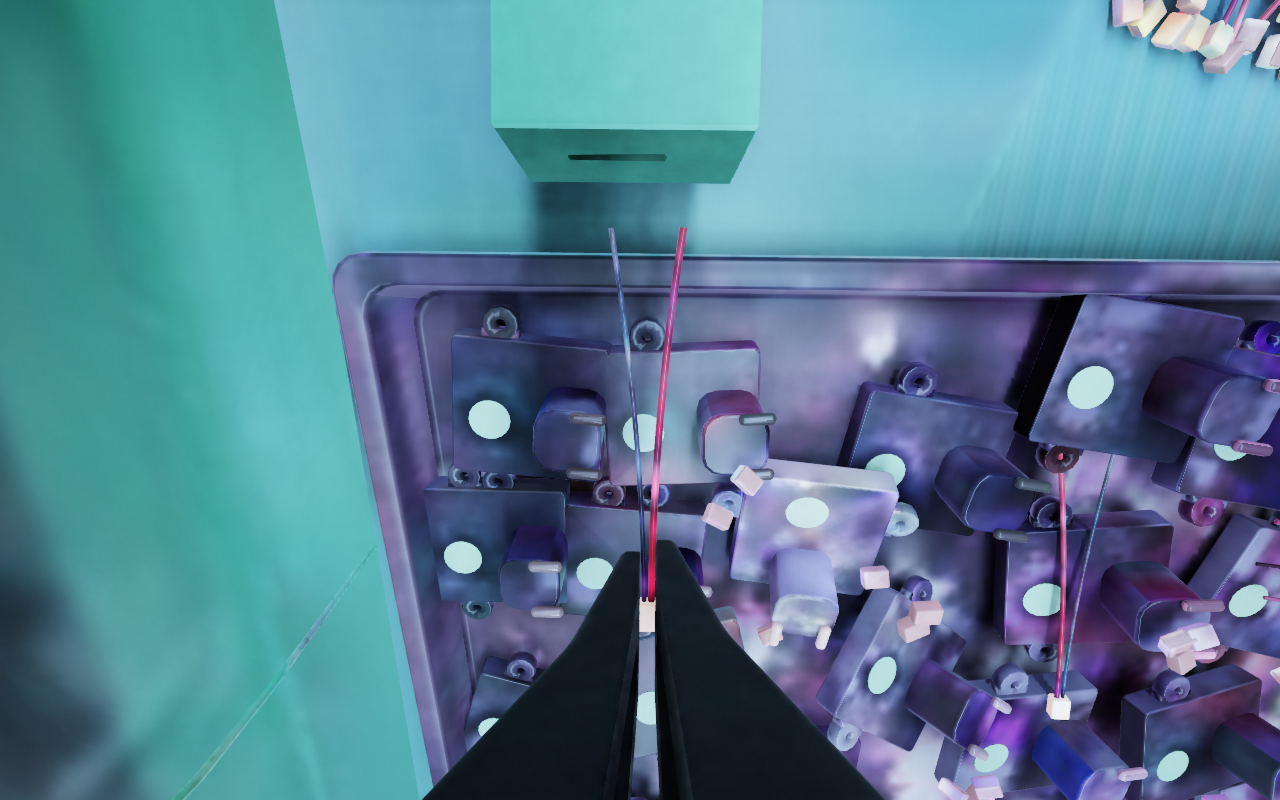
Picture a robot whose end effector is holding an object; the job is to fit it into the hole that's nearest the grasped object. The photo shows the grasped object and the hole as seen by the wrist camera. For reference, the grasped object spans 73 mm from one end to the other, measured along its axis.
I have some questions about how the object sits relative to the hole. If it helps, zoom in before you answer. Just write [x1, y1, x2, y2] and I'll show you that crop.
[380, 60, 910, 590]
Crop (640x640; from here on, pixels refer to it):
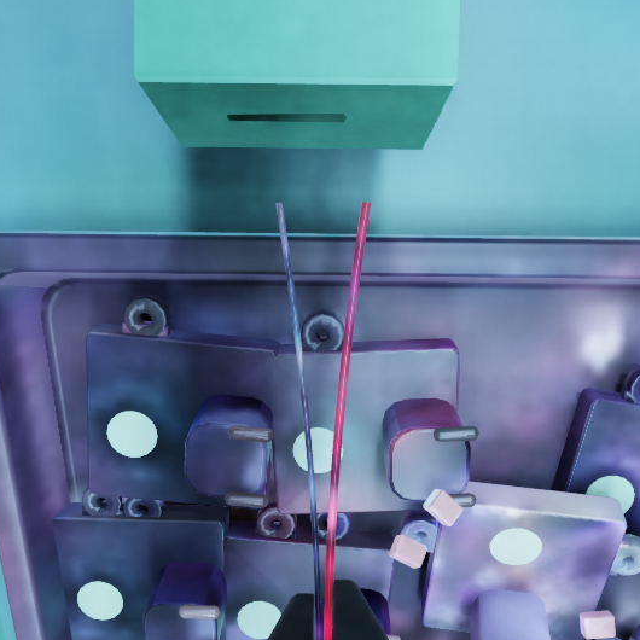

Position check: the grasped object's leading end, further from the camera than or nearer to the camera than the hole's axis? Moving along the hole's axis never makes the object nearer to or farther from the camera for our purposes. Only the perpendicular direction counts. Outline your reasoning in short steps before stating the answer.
Leading end at [323, 201], hole at [286, 117]
Gap along the axis ≈ 9.1 mm
Pushed straight in, it lands at [324, 130]
Its miss has a component of 12.0 px further from the camera
Scale that way ≈ 2.43 px/mm
Offset = 12.0 / 2.43 = 4.9 mm
Final answer: further

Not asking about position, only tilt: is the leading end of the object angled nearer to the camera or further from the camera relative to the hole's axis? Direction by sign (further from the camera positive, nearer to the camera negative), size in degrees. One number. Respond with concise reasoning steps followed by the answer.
If it were straight, the object would be seen about 79° from end-on
It's seen about 88° from end-on
Its rear end leans 88 - 79 = 9° further from the camera, so its leading end points nearer to the camera
Final answer: -9

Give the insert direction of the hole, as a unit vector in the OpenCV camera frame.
[0.01, -1.00, -0.08]

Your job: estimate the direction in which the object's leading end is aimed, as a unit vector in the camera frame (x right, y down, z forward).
[0.00, -0.97, -0.25]

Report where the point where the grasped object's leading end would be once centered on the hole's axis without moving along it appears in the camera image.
[285, 192]

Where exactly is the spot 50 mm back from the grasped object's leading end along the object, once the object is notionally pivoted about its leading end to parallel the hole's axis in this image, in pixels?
[317, 573]

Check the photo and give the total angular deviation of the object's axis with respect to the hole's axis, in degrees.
10 degrees
